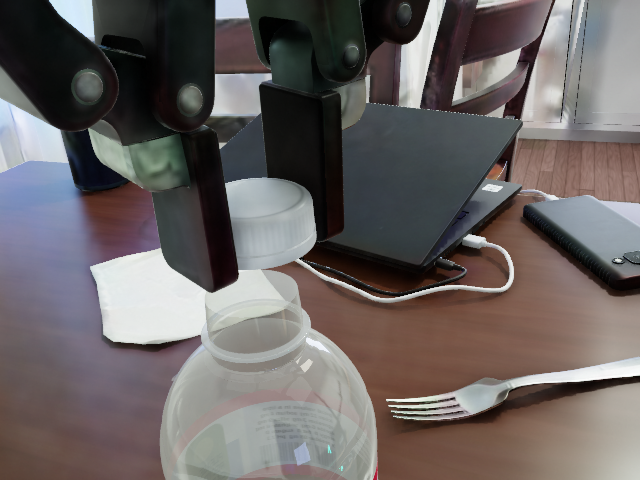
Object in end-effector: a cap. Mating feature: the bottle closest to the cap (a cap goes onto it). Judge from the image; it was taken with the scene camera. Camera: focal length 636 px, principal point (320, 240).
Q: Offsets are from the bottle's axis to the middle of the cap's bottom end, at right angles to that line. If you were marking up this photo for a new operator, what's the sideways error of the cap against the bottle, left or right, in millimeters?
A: Right, 3 mm
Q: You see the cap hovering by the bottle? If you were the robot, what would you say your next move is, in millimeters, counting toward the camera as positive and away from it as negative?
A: -5 mm
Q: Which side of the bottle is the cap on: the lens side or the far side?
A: the lens side
